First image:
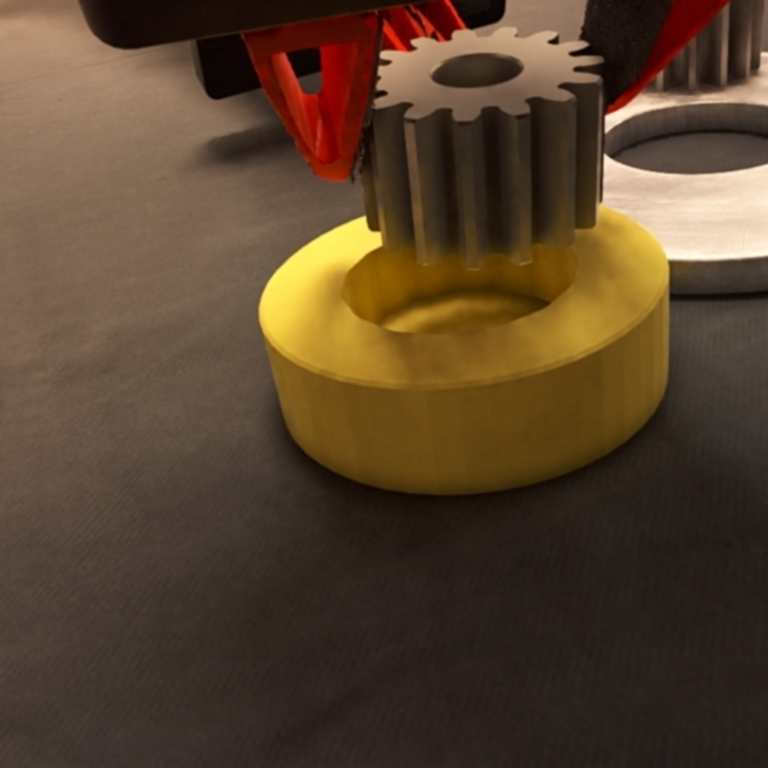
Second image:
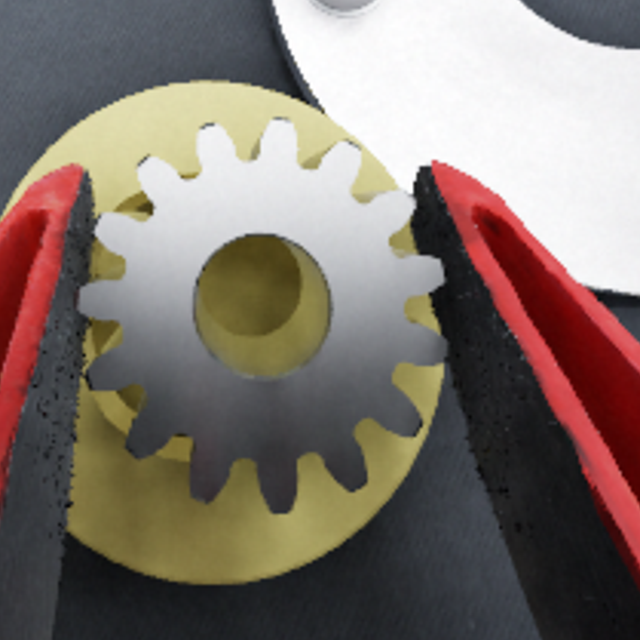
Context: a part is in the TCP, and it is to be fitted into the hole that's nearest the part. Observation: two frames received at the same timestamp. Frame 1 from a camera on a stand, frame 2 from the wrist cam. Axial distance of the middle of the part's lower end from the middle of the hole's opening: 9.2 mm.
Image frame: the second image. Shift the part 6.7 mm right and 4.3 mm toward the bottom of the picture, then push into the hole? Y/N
No. That move goes the wrong way. Swing the part's back end 4.8 degrees toward the top of the picture, pivoting on its leading end. Shift the part 6.7 mm left and 4.3 mm toward the bottom of the picture. Then push it straight in.
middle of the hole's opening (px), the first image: (457, 272)
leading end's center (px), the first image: (482, 209)
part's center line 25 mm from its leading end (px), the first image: (476, 74)
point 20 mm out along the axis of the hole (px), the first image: (445, 168)
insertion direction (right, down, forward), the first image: [0.15, 0.83, 0.54]
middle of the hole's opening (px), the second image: (206, 310)
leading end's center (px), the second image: (250, 281)
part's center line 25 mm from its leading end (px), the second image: (261, 304)
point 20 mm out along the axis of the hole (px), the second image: (200, 317)
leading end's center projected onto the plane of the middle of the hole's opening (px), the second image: (249, 281)
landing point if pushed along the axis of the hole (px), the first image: (487, 255)

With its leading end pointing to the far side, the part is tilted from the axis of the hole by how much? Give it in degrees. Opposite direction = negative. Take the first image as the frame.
+4.4

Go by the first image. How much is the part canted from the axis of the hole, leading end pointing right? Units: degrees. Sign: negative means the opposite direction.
-2.7

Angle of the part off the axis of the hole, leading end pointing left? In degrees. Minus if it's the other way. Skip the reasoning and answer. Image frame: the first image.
+2.7
